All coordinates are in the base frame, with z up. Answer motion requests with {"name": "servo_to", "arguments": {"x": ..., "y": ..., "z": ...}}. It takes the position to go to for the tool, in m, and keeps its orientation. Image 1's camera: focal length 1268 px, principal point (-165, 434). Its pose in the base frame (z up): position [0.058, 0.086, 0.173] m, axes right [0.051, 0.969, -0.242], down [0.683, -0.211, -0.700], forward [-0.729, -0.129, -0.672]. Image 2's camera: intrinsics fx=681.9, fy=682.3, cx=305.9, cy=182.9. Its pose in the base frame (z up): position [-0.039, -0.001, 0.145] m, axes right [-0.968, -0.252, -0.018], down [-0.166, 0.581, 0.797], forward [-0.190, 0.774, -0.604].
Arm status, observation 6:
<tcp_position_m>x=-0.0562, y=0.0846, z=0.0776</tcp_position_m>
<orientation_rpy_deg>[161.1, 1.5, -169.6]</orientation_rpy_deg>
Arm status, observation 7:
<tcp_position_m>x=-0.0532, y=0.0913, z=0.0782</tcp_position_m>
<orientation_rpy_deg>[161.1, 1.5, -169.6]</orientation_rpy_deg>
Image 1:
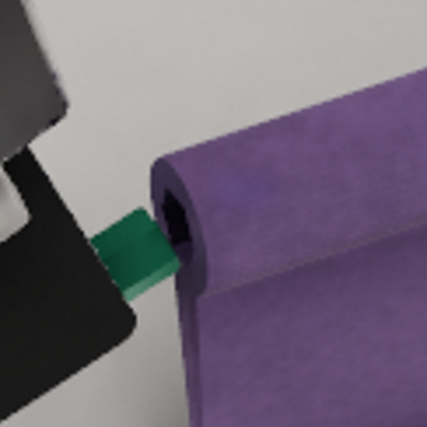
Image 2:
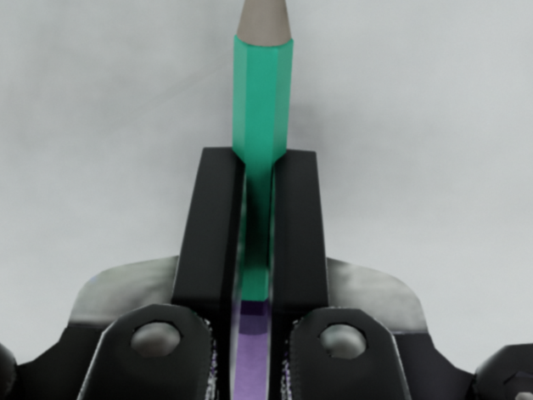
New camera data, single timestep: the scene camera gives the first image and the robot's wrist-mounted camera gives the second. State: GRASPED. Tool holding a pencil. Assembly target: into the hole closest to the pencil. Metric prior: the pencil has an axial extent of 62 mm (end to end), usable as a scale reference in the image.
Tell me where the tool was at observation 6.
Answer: x=-0.0562, y=0.0846, z=0.0776
